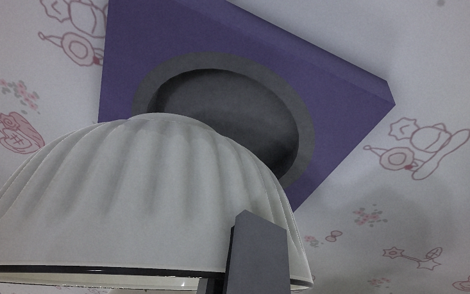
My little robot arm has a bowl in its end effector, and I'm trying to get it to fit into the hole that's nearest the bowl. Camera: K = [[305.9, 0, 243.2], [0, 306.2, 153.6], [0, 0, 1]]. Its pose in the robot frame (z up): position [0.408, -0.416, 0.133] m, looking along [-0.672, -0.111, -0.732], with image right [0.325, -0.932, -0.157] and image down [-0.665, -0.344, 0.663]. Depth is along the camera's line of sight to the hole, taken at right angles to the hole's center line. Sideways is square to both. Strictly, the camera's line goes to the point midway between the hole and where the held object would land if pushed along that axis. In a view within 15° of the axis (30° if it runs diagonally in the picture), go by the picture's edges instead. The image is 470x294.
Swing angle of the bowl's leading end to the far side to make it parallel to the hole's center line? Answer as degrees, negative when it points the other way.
+18
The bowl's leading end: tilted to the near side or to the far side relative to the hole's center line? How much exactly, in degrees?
18° to the near side
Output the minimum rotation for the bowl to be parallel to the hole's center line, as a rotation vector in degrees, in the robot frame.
[-14, 19, 0]
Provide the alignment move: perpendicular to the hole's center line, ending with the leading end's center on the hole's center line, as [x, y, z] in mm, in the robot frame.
[-12.1, -22.2, 0.0]
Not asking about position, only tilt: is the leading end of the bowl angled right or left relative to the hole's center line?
left
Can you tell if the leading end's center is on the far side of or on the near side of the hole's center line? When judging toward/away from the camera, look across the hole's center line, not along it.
near side
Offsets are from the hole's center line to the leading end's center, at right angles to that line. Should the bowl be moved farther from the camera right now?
Yes
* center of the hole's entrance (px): x=220, y=140
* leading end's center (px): x=171, y=140
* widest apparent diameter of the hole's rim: 157 px
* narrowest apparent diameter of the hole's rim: 118 px
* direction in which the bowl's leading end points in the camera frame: [0.02, -0.90, 0.43]
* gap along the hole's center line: 25 mm
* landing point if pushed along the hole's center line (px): x=187, y=109
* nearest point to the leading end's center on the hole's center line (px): x=210, y=172
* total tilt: 23°
